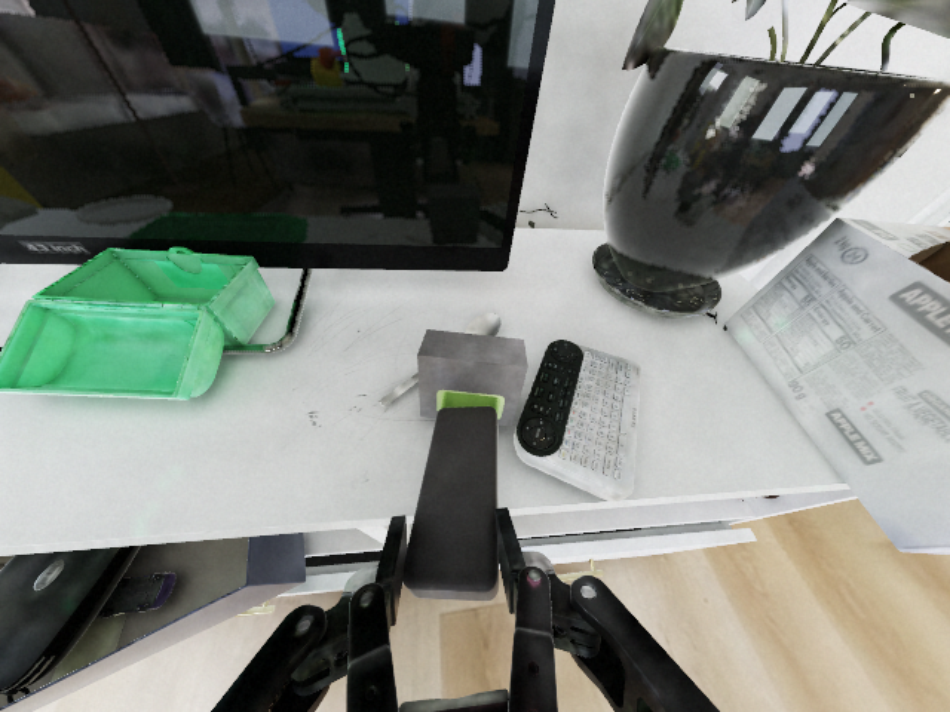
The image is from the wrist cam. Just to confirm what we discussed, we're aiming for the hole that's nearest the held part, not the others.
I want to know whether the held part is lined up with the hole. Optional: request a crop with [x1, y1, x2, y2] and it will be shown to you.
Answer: [250, 342, 620, 712]
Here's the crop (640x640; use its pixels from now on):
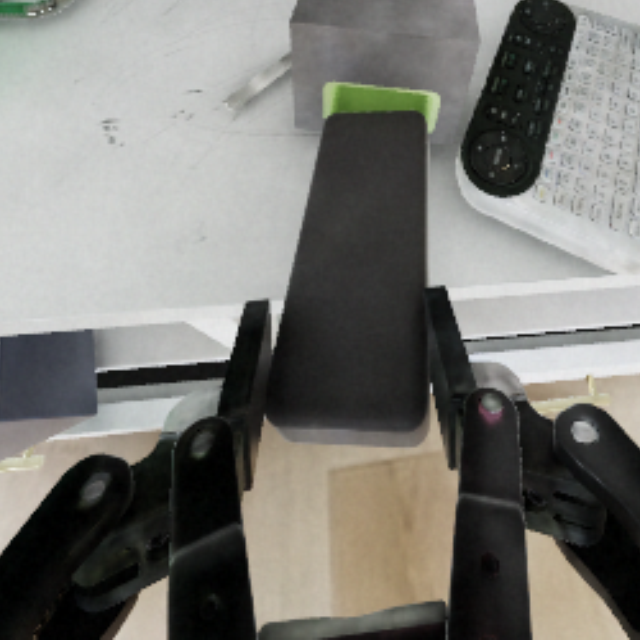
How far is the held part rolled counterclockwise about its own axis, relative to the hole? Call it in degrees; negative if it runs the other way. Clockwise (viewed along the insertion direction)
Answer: 11
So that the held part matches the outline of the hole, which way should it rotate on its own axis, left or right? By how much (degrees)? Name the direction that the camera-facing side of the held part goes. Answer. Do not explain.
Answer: Right, 11°
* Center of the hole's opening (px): (380, 108)
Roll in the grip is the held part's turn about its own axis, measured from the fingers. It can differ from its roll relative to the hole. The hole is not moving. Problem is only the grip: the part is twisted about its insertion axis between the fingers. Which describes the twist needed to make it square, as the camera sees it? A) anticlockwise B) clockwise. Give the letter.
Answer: B
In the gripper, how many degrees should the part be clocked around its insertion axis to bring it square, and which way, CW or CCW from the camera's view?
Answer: 9° CW
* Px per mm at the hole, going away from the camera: 1.5
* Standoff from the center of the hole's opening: 5.9 mm
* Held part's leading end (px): (378, 125)
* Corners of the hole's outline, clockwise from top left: (330, 84), (434, 95), (426, 131), (330, 121)
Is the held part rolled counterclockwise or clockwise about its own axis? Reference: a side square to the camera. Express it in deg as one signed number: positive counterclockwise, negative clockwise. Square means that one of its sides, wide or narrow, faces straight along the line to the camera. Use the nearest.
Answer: 11
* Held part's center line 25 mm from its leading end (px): (373, 172)
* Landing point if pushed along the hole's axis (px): (379, 115)
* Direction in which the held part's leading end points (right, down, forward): [0.06, -0.61, 0.79]
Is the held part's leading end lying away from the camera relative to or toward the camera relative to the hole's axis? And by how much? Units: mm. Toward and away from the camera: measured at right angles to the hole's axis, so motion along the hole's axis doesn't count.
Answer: Away, 4.6 mm
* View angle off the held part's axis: 50°
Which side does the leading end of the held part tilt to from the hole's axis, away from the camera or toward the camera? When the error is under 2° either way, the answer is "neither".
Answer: neither
